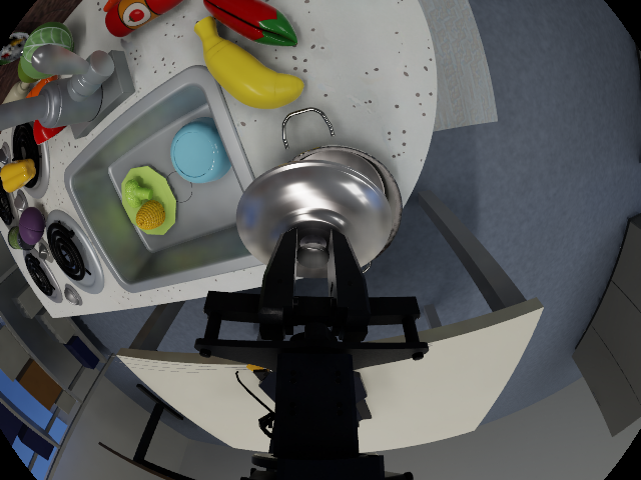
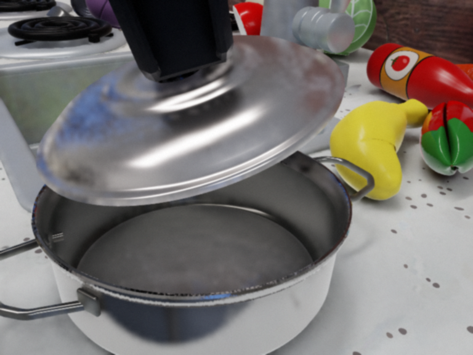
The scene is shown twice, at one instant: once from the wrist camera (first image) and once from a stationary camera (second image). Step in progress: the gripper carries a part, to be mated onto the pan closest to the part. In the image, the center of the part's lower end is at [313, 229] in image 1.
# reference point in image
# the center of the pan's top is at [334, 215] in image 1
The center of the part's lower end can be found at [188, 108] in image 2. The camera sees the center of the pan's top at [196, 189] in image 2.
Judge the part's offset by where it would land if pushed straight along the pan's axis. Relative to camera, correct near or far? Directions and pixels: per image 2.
Near
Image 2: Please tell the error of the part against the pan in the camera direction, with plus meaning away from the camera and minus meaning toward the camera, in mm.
+12.5 mm
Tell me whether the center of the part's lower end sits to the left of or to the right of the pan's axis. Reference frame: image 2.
left
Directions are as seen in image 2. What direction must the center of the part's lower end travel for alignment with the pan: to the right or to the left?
right
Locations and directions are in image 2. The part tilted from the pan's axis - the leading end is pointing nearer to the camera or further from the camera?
further
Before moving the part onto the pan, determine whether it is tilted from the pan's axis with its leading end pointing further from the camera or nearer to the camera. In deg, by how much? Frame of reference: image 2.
further, 5°
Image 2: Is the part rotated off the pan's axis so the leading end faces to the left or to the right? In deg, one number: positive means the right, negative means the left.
15
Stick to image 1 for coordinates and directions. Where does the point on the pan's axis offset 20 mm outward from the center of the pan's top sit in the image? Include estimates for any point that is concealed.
[333, 227]
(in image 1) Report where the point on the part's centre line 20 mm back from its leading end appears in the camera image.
[312, 253]
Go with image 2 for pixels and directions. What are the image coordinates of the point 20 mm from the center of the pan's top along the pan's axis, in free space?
[195, 132]
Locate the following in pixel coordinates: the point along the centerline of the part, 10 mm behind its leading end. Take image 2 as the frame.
[179, 79]
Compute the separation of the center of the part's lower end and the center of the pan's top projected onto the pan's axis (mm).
23.0 mm
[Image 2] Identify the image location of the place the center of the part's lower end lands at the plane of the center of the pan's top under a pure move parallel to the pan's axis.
[190, 172]
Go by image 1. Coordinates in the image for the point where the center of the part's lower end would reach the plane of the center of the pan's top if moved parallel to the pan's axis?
[316, 214]
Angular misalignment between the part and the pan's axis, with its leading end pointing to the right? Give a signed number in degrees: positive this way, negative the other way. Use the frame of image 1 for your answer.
-4
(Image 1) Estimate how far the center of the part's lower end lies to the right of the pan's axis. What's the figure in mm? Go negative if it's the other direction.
-12.6
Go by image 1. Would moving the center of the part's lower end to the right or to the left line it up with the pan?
right
